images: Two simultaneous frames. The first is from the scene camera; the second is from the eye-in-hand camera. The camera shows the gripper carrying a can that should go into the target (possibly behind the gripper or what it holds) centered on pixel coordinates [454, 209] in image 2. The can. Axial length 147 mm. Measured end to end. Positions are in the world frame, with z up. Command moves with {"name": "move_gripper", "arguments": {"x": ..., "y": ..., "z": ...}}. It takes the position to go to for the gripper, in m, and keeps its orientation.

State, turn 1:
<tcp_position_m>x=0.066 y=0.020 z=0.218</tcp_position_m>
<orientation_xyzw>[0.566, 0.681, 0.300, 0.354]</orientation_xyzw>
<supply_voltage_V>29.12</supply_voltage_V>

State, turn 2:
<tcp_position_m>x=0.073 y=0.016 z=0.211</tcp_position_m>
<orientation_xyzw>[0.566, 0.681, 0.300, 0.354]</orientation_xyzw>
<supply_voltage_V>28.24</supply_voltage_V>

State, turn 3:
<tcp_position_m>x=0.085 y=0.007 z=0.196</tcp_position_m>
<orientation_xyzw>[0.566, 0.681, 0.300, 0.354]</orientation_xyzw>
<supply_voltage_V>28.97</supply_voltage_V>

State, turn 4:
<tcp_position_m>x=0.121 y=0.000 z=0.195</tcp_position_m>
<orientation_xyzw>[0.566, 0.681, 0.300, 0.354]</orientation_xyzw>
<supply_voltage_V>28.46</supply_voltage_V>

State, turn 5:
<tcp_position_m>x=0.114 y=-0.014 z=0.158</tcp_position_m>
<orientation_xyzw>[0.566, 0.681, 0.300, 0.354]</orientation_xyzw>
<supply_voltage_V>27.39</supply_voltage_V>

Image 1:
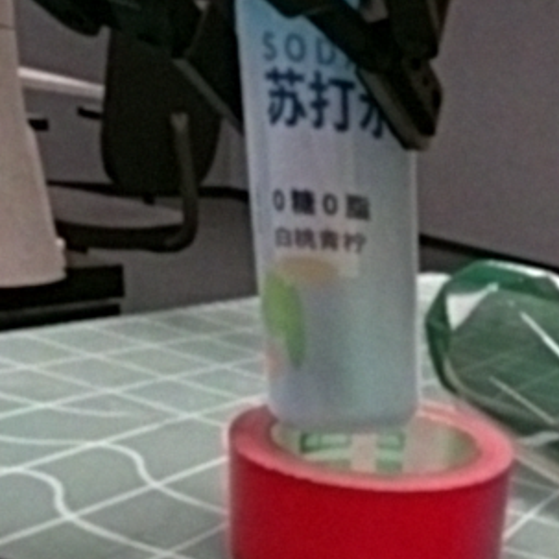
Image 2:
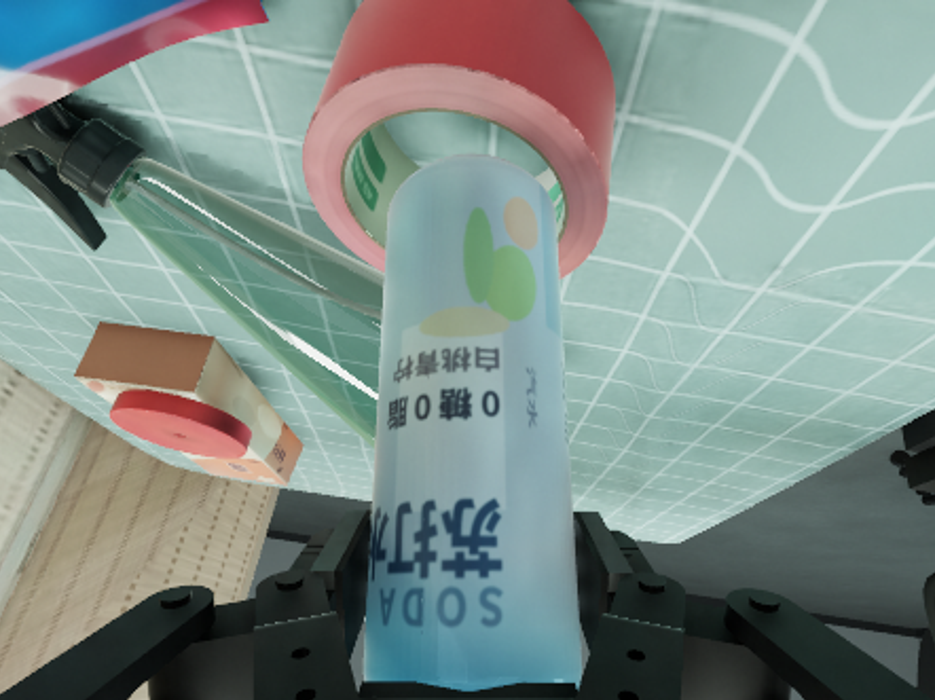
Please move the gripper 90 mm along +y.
{"name": "move_gripper", "arguments": {"x": 0.114, "y": 0.076, "z": 0.158}}
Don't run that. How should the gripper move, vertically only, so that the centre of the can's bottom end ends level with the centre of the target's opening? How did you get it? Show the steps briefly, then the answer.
Now at x=0.114 y=-0.014 z=0.158
Move by x=0.000 y=0.000 z=-0.006
x: 0.114 + 0.000 = 0.114
y: -0.014 + 0.000 = -0.014
z: 0.158 - 0.006 = 0.152
Answer: {"name": "move_gripper", "arguments": {"x": 0.114, "y": -0.014, "z": 0.152}}
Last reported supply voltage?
27.39 V
